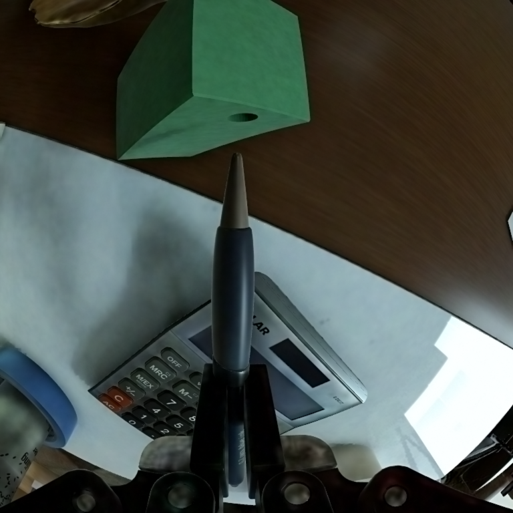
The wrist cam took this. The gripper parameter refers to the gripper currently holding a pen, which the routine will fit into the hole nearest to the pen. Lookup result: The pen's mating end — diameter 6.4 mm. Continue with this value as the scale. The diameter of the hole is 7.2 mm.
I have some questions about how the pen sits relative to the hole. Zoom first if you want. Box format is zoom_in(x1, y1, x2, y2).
zoom_in(90, 70, 310, 290)
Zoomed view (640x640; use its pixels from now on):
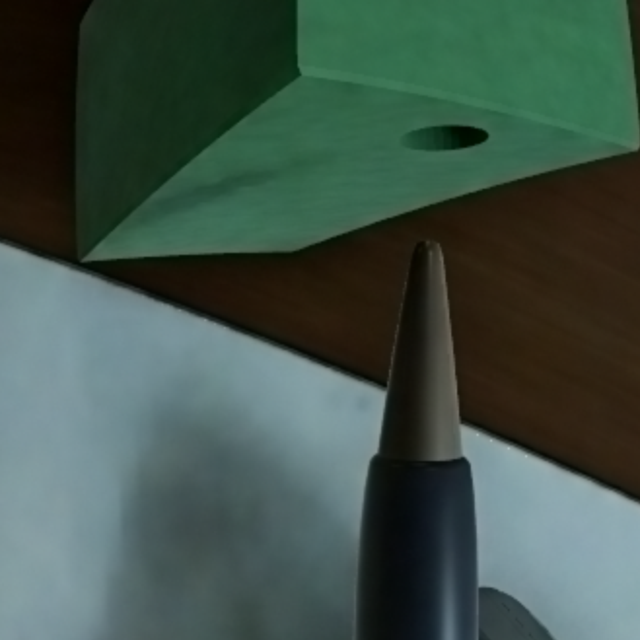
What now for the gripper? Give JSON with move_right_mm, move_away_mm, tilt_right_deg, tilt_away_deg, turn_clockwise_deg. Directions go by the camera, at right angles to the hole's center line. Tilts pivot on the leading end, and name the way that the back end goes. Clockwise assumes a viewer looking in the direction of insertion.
{"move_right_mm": 1.7, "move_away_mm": 2.6, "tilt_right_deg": 7, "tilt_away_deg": -1, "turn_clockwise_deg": 0}
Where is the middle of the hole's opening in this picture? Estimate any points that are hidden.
(443, 138)
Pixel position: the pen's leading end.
(427, 240)
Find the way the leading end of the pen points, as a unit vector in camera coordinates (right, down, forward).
[0.06, -0.96, -0.26]
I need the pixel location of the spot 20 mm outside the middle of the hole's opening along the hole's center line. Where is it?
(458, 382)
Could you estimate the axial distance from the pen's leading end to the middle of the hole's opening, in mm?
8.8 mm
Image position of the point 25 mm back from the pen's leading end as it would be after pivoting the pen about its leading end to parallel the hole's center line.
(449, 560)
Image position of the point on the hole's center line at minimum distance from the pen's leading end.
(449, 243)
